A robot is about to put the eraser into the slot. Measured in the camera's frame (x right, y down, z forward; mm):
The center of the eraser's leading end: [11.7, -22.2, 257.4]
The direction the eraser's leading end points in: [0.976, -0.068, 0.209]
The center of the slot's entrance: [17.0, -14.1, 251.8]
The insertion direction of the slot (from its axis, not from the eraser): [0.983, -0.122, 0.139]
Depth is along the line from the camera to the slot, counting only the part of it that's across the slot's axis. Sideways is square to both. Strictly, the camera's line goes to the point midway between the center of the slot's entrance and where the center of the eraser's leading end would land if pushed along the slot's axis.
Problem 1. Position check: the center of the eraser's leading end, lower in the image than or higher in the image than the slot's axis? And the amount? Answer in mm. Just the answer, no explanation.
8.2 mm higher
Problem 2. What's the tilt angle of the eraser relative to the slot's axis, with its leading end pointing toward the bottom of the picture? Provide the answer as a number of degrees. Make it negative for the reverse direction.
3
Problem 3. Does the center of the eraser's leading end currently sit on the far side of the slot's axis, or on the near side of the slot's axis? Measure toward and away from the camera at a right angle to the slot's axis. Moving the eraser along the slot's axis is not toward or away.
far side
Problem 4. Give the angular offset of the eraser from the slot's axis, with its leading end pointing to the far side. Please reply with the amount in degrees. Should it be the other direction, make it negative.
4
